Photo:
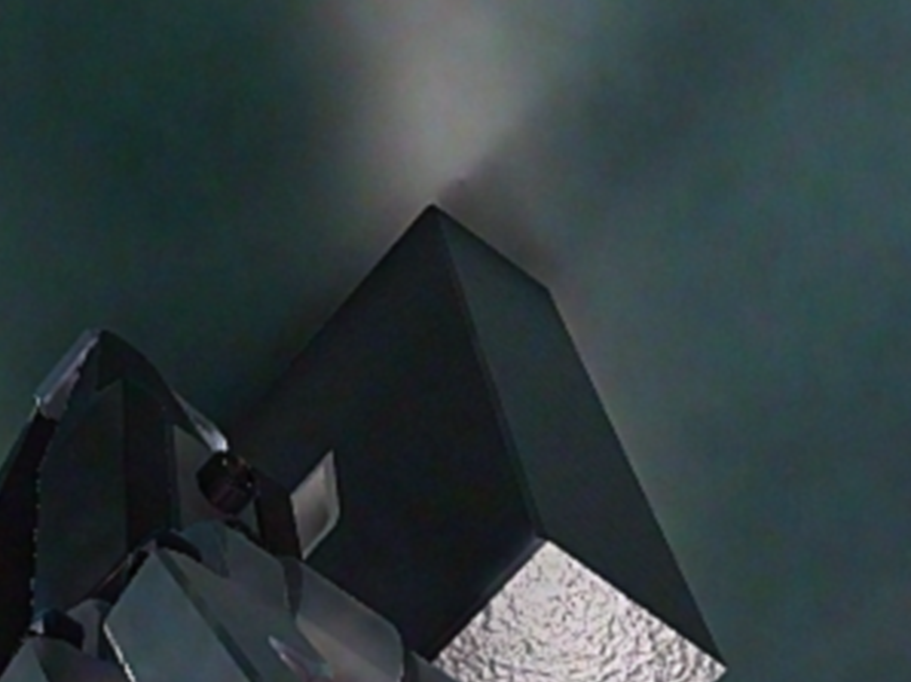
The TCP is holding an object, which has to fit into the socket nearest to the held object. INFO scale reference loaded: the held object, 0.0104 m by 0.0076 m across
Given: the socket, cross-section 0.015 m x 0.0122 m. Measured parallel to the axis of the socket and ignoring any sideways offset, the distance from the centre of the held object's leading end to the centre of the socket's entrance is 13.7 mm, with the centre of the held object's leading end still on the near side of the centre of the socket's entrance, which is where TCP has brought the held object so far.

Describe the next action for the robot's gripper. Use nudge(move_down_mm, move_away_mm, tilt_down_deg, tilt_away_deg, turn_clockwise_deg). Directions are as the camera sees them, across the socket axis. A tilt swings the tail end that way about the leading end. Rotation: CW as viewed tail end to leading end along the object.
nudge(0.3, 1.7, 4, -1, 19)

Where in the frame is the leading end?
[196, 473]

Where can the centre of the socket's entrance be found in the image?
[285, 538]

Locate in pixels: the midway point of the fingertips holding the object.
[97, 363]

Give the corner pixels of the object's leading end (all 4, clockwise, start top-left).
[219, 429], [231, 445], [171, 519], [162, 500]

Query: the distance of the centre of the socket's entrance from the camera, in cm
18.9 cm

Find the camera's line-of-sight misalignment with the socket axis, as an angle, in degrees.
69°

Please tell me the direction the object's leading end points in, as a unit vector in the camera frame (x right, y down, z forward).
[0.76, 0.64, 0.10]

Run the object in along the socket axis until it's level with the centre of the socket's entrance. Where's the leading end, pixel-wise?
[291, 539]

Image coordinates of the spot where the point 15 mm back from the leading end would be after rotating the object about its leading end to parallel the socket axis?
[89, 399]
